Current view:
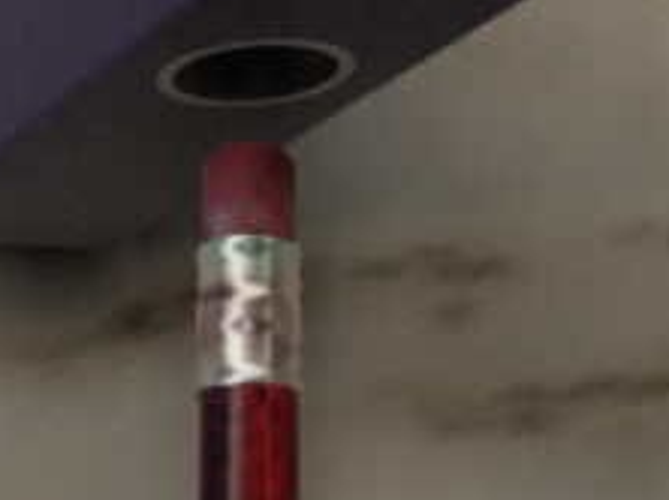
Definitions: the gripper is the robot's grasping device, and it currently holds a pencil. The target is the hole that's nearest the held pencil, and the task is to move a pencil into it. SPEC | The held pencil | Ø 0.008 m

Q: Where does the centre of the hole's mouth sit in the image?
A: [255, 74]
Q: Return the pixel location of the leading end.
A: [249, 154]
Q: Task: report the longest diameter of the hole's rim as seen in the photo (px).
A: 168
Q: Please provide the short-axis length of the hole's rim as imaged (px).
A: 54
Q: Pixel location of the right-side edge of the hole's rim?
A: [339, 66]
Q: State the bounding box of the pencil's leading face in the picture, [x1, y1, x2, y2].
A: [203, 137, 295, 170]
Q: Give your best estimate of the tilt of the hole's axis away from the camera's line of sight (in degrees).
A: 71
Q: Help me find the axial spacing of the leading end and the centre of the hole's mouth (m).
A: 0.0038
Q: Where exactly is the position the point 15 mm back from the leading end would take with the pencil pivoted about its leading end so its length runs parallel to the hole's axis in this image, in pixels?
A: [266, 342]
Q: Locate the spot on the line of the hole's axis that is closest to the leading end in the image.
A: [260, 122]
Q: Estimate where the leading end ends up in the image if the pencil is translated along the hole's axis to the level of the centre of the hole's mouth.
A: [245, 108]
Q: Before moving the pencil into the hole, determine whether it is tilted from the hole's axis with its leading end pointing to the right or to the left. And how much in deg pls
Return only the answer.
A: 5° right
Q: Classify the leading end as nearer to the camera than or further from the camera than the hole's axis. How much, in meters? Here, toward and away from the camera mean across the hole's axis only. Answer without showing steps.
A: 0.0081 m further
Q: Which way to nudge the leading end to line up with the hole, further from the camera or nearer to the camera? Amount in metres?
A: 0.0081 m nearer
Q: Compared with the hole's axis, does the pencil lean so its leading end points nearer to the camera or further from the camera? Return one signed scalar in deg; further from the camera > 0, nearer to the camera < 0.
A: 5
